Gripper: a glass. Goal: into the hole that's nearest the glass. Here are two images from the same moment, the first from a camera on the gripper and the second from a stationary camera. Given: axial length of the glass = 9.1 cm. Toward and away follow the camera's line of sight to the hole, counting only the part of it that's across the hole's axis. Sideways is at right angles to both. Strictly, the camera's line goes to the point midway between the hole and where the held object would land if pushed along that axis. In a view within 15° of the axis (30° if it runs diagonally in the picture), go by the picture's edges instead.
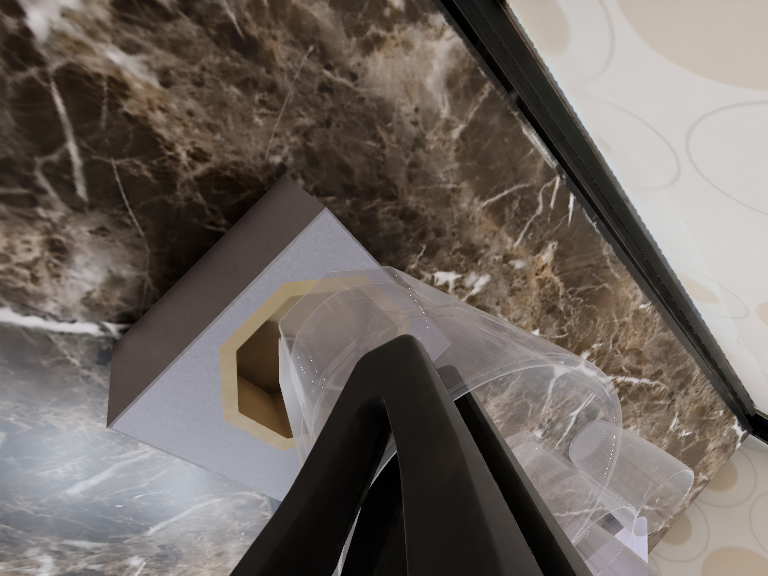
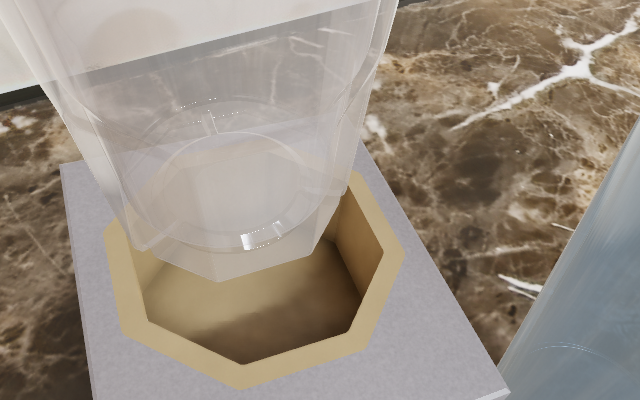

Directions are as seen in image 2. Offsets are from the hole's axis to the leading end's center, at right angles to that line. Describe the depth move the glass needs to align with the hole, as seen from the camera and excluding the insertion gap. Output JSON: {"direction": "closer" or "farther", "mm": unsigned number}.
{"direction": "closer", "mm": 16.7}

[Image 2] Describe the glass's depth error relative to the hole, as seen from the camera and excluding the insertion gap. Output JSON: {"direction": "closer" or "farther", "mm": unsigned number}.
{"direction": "farther", "mm": 16.7}

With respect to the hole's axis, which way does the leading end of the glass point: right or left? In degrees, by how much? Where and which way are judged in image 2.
right, 3.5 deg

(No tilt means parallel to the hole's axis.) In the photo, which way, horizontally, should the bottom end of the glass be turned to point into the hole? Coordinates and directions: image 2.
Left

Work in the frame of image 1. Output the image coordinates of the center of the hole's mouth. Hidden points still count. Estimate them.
x=322, y=366

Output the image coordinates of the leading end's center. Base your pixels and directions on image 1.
x=354, y=339

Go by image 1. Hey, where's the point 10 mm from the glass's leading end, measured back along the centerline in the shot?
x=364, y=351

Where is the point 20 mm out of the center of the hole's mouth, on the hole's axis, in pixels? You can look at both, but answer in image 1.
x=339, y=395

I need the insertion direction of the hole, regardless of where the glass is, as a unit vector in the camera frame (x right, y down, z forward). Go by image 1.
[-0.44, -0.40, 0.80]

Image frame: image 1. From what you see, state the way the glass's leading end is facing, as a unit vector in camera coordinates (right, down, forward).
[-0.42, -0.36, 0.83]

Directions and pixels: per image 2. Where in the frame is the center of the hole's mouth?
x=256, y=242

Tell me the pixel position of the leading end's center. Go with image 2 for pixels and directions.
x=233, y=187

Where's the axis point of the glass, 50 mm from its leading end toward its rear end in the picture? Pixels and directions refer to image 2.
x=215, y=44

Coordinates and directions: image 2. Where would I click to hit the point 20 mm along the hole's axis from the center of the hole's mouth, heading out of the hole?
x=257, y=198

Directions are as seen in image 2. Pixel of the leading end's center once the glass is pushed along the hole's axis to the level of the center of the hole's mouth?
x=233, y=198

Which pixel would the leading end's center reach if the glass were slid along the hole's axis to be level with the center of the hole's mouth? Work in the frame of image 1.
x=350, y=333
